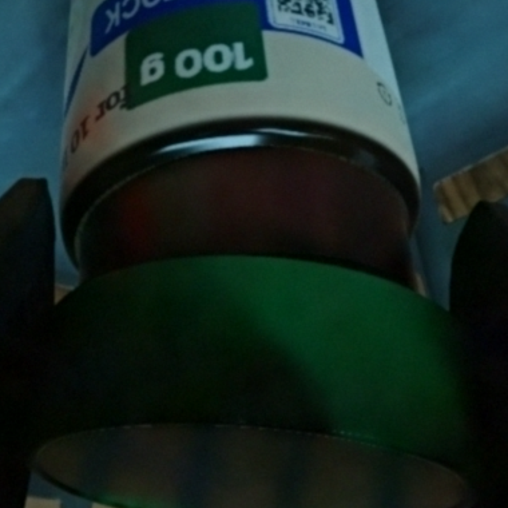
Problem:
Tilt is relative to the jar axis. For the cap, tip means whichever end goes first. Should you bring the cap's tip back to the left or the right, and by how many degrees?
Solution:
The left, 8°

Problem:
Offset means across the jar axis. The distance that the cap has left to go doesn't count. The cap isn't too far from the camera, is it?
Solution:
No, it isn't.
